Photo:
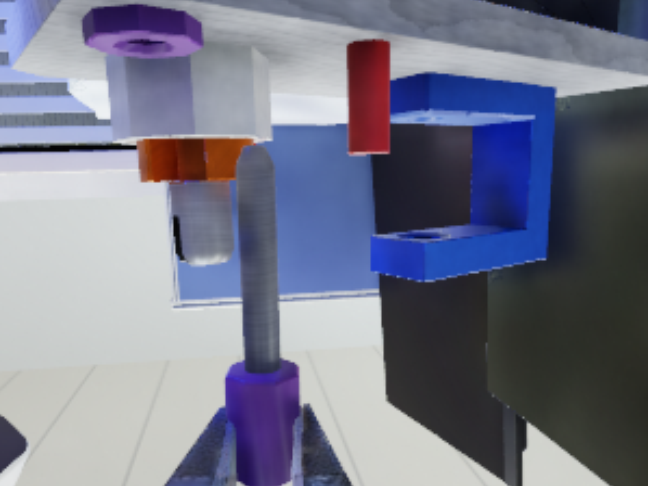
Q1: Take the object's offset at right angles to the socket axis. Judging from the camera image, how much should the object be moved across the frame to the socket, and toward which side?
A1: 17.5 mm toward the left
